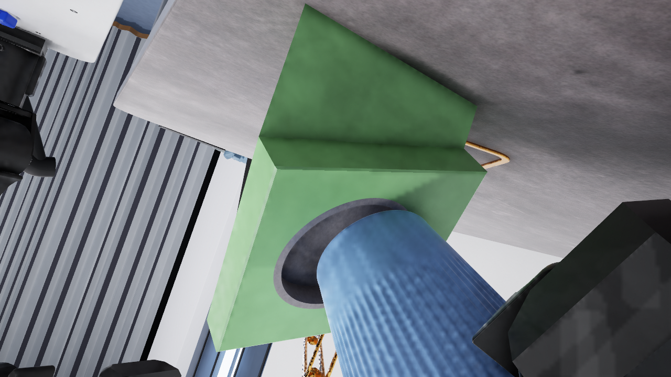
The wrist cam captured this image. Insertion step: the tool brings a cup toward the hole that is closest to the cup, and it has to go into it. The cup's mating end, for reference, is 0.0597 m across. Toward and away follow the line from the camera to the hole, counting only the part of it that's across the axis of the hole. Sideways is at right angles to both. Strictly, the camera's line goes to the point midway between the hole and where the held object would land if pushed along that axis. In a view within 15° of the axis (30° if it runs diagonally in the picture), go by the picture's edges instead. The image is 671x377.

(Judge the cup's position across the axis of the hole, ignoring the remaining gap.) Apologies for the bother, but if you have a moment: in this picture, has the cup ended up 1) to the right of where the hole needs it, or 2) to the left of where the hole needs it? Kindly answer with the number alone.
1

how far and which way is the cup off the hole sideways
11.2 mm right

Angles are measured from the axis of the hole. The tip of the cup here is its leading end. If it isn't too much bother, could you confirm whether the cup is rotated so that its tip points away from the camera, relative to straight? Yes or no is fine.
Yes

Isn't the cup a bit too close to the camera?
No

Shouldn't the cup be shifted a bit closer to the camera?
Yes

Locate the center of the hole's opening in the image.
(346, 257)

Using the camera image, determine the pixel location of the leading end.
(373, 255)

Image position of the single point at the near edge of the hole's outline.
(322, 220)

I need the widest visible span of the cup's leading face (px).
123

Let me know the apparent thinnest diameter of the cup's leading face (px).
74

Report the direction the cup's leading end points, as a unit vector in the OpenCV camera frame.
[-0.35, -0.61, 0.71]

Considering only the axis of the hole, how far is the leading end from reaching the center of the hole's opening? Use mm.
2.6 mm

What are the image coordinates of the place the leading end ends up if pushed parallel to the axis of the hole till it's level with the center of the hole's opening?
(371, 251)

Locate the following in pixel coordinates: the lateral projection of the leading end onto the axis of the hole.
(349, 261)

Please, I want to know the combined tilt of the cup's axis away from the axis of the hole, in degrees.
3.4
